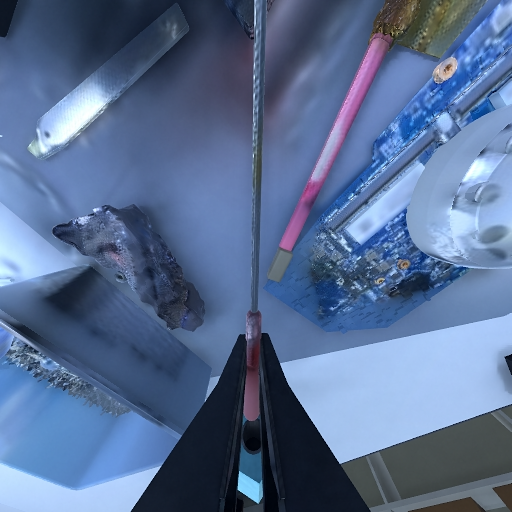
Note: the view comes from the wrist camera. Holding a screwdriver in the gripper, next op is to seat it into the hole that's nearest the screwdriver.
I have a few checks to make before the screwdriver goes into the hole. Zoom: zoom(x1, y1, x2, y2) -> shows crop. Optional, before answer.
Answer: zoom(200, 380, 300, 480)
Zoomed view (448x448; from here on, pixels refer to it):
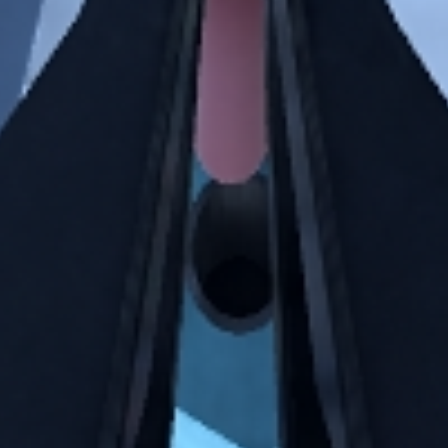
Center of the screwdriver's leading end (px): [231, 142]
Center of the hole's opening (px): [240, 244]
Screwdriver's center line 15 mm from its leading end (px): [232, 78]
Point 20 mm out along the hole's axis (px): [242, 171]
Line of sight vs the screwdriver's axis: 26°
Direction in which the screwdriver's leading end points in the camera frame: [-0.02, 0.95, 0.31]
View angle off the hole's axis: 21°
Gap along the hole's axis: 23.0 mm
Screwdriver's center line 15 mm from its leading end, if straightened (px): [232, 81]
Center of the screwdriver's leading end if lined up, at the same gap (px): [242, 159]
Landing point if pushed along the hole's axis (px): [229, 227]

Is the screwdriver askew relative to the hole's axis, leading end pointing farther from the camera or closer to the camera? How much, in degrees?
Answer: 1° closer

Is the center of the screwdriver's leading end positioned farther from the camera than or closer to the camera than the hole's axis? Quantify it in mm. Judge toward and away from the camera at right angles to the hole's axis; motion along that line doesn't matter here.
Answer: 2.0 mm farther

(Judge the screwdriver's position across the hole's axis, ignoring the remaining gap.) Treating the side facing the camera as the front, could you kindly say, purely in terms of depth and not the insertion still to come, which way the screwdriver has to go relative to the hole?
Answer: Toward the front
